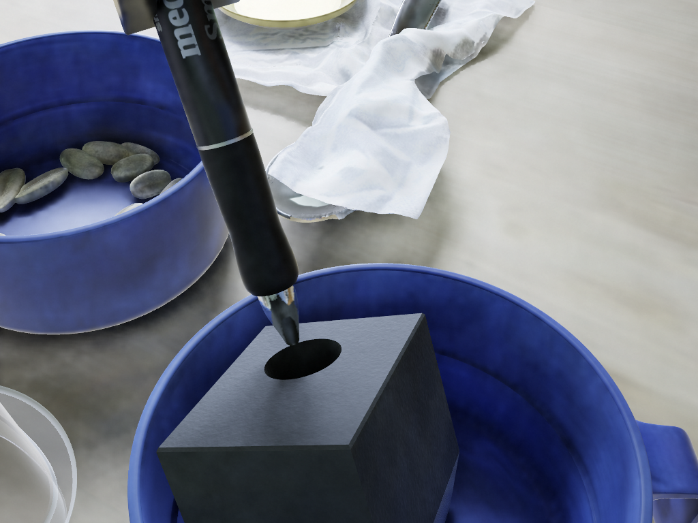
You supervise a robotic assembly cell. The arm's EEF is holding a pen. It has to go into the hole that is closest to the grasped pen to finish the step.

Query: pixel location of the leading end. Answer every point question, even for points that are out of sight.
(293, 342)
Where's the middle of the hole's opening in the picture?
(302, 358)
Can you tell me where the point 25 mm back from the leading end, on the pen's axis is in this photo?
(258, 237)
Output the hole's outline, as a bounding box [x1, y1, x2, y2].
[264, 338, 341, 379]
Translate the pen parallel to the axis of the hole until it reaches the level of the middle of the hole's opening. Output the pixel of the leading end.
(296, 352)
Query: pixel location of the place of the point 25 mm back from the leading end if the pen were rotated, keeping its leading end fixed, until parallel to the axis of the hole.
(259, 236)
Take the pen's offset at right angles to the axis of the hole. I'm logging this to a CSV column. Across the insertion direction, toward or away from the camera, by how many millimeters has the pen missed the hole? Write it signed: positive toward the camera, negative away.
-4.1
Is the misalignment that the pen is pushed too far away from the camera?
Yes
